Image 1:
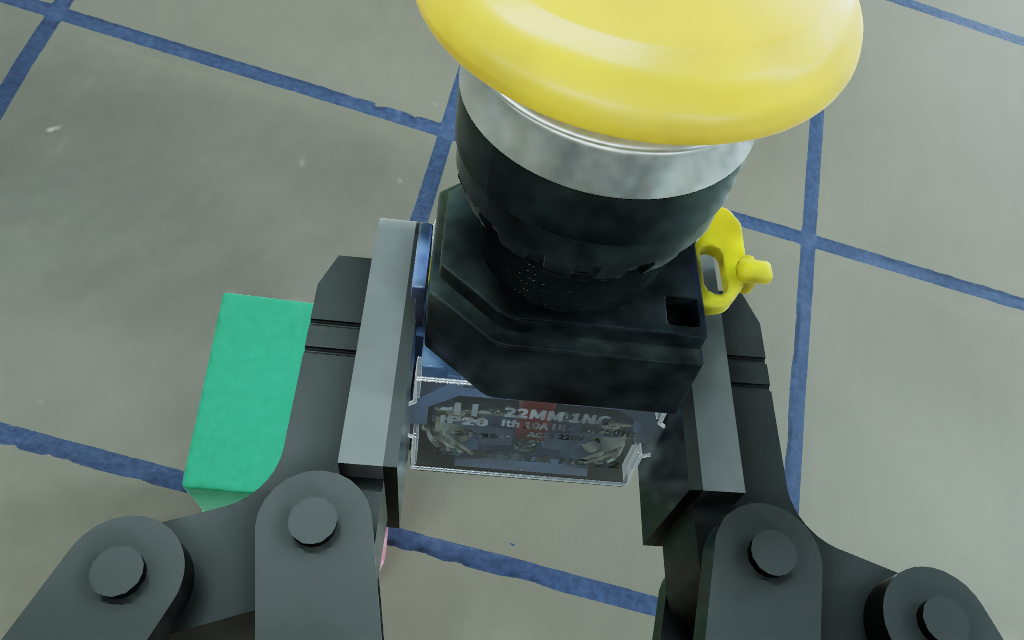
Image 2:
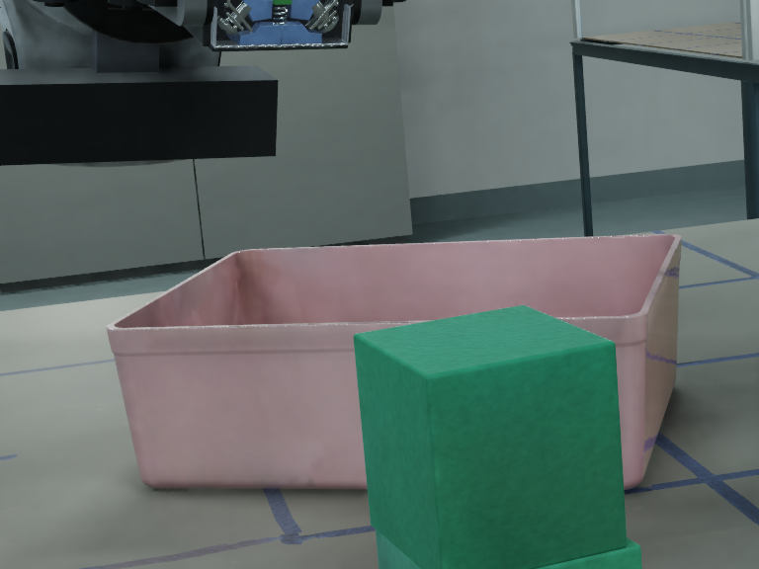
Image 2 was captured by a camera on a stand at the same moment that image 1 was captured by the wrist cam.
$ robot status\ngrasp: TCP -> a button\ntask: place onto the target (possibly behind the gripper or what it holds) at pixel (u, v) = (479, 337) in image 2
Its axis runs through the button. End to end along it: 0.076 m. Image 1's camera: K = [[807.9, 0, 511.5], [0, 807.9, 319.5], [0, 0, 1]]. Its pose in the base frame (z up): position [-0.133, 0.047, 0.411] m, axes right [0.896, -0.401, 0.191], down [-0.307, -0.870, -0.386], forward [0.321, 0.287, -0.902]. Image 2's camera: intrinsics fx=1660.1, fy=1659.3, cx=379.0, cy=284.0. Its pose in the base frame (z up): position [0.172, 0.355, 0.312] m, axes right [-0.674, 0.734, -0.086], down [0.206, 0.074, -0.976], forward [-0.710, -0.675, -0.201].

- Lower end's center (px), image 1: (521, 402)
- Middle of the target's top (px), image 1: (304, 394)
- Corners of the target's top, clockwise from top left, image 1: (222, 290), (412, 313), (391, 505), (179, 487)
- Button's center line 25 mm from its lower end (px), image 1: (546, 305)
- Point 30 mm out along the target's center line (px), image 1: (298, 350)
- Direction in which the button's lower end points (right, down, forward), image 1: [-0.12, 0.59, 0.80]
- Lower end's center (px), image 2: (265, 36)
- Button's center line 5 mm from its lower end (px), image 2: (266, 15)
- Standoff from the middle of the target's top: 74.4 mm
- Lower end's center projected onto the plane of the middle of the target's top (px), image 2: (296, 346)
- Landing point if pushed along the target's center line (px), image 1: (458, 494)

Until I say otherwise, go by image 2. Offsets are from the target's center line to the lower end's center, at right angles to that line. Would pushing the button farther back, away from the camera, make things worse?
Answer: Yes

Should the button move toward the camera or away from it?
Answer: toward

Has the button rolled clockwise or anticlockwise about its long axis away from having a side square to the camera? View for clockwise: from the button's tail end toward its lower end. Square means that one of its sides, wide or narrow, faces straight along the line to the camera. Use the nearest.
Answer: Anticlockwise

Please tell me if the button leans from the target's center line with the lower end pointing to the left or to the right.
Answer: Left

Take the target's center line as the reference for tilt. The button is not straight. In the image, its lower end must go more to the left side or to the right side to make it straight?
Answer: right

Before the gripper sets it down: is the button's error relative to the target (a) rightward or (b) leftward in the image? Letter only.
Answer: b

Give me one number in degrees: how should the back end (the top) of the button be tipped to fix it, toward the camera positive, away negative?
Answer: -11°

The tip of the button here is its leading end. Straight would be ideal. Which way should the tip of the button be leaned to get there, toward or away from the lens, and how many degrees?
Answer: Toward the lens, 11°

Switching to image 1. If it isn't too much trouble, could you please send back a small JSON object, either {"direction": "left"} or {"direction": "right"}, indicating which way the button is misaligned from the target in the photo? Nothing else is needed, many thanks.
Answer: {"direction": "right"}

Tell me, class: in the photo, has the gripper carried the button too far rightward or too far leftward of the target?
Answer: It has carried it too far rightward.
